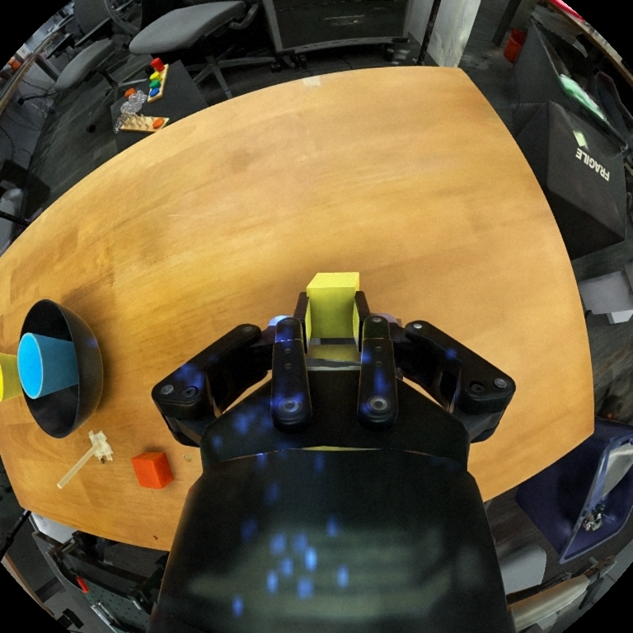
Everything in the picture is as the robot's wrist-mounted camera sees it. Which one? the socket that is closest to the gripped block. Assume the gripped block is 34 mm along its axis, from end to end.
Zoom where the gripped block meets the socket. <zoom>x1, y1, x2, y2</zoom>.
<zoom>260, 260, 370, 370</zoom>
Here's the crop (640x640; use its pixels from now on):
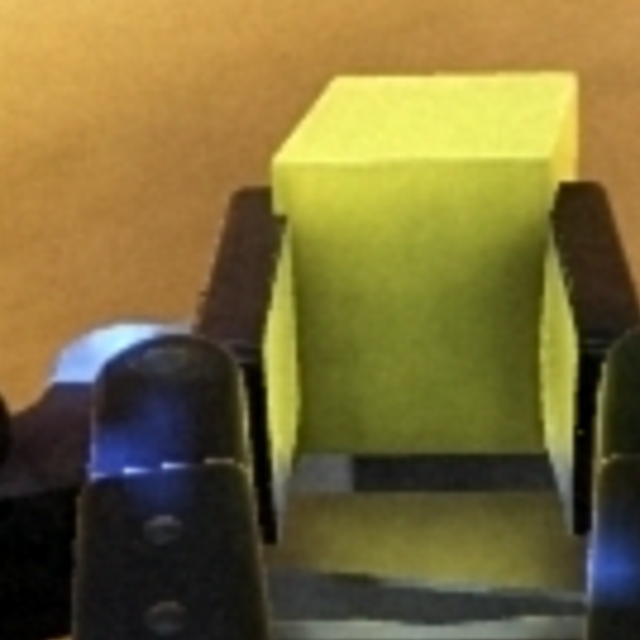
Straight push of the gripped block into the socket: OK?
Yes. It's lined up and straight, so slide it straight in.
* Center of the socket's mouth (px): (443, 423)
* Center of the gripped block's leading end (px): (440, 394)
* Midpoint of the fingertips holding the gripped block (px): (421, 267)
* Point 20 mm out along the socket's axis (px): (439, 264)
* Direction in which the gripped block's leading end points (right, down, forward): [0.05, 0.90, 0.44]
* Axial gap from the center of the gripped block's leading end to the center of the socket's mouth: 4 mm
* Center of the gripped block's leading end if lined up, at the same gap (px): (442, 394)
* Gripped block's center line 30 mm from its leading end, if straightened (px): (432, 145)
